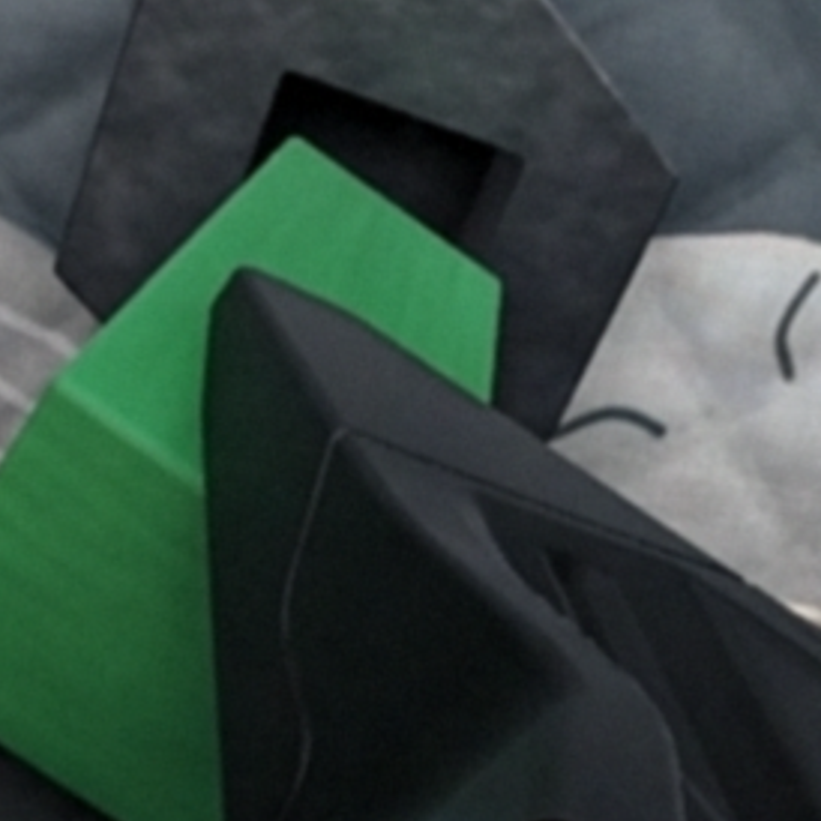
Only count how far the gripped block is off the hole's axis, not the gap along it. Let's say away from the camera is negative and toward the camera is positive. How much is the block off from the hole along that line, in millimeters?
-6.2 mm
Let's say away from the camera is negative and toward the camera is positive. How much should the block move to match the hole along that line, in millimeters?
+6.2 mm
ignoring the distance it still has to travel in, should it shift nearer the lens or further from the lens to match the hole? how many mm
nearer the lens, 6.2 mm
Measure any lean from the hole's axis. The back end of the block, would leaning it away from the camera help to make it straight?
Yes
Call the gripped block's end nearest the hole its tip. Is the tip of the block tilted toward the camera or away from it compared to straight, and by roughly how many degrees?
Away from the camera, 3.9°
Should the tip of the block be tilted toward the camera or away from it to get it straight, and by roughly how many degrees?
Toward the camera, 3.9°
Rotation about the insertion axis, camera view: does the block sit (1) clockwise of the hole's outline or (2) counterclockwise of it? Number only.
1
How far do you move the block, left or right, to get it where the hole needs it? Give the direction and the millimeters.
3.4 mm right
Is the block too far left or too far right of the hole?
left
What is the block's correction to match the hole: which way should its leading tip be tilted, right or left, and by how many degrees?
Left, 8.1 degrees
